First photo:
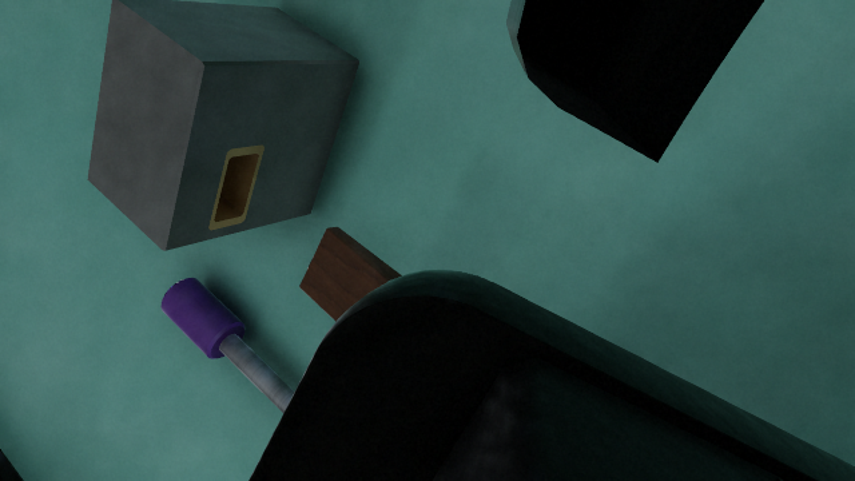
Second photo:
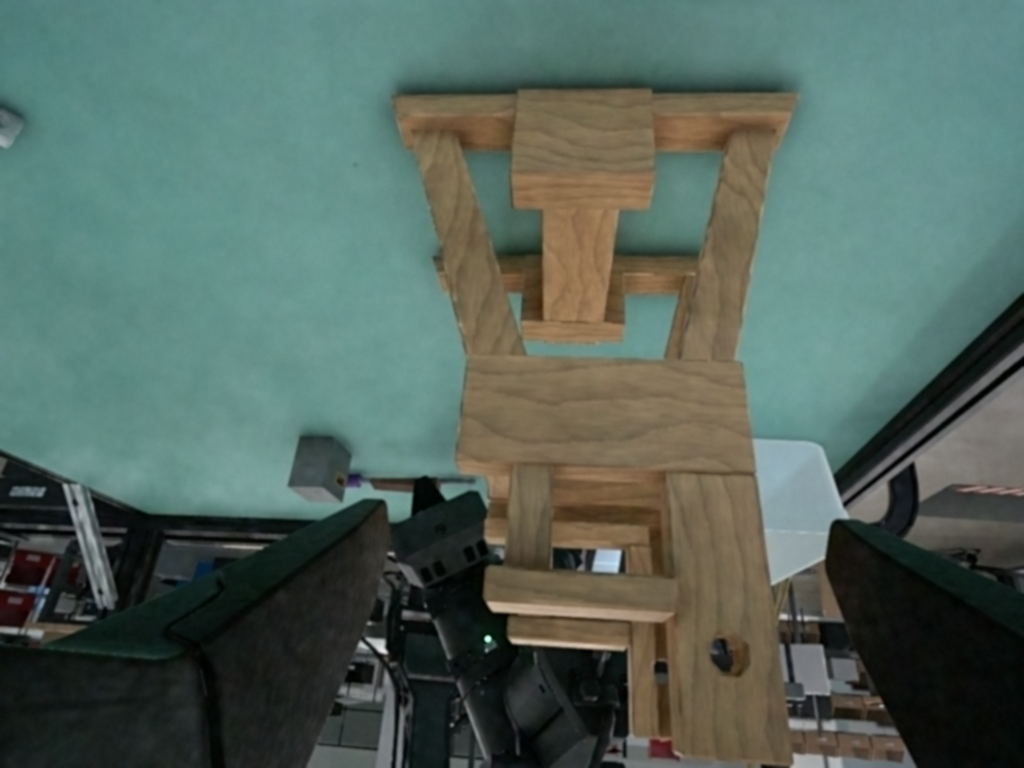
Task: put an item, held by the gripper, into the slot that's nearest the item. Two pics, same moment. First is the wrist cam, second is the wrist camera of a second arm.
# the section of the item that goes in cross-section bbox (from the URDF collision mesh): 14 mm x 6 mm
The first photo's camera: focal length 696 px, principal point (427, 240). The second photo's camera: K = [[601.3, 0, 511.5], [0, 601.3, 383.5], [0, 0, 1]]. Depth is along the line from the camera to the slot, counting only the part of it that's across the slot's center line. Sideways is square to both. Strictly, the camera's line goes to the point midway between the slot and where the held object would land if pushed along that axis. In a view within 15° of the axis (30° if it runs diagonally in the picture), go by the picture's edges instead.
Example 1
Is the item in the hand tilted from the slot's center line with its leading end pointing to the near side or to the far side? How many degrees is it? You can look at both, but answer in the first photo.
Near side, 0.9°
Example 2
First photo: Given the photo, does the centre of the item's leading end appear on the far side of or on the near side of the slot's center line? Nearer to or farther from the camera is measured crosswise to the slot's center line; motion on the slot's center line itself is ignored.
Near side
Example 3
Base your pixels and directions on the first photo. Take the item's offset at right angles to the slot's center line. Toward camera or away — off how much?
3.5 mm toward the camera.
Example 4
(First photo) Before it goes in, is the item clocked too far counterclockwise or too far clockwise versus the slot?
clockwise
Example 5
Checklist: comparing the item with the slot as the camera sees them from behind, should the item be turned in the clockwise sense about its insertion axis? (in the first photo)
No
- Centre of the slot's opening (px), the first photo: (236, 188)
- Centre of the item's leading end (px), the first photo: (317, 256)
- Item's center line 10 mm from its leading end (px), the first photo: (353, 287)
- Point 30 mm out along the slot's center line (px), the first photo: (334, 268)
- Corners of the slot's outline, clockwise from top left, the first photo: (229, 157), (259, 153), (242, 215), (213, 222)
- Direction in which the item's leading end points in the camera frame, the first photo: [-0.74, -0.56, 0.38]
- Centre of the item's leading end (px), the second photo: (371, 484)
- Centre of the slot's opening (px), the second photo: (340, 480)
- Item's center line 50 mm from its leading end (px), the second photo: (433, 485)
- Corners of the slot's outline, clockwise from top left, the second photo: (337, 472), (345, 479), (343, 488), (335, 482)
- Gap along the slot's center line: 27.3 mm
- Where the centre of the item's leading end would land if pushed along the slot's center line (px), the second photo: (338, 483)
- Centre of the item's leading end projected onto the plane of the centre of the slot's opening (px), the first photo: (227, 182)
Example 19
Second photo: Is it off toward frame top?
No
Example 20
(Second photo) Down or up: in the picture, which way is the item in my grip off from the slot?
down
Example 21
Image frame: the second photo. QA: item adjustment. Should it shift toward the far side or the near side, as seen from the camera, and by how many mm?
Far side, 2.7 mm
